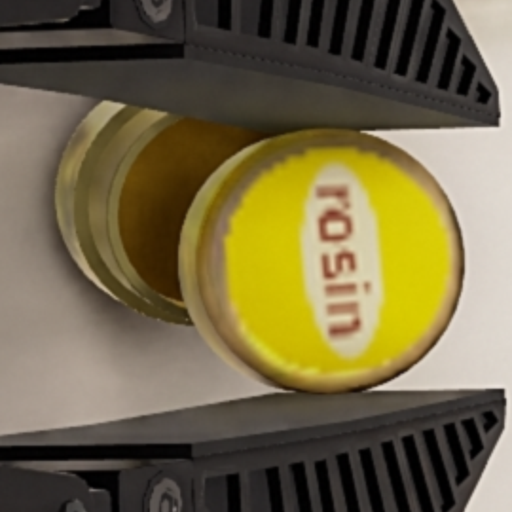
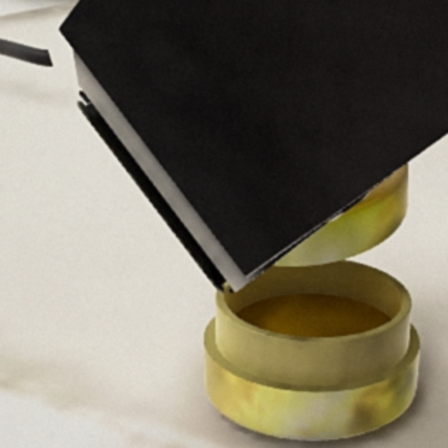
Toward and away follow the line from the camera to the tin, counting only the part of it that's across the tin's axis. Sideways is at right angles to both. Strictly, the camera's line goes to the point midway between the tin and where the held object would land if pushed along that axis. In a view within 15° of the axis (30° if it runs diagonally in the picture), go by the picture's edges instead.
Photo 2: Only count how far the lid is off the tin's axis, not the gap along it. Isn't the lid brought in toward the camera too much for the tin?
No

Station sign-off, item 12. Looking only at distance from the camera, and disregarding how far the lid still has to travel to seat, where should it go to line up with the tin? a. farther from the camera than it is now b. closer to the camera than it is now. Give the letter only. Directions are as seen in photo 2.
b

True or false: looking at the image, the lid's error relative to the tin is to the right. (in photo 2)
False

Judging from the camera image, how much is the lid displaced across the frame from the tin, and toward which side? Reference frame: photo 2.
2.4 mm toward the left

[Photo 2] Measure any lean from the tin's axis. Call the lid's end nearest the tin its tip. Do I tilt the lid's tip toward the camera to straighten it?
Yes.

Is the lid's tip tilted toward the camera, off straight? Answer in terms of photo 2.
No.

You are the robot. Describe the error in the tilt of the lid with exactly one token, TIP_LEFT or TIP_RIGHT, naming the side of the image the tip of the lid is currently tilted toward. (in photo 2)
TIP_RIGHT
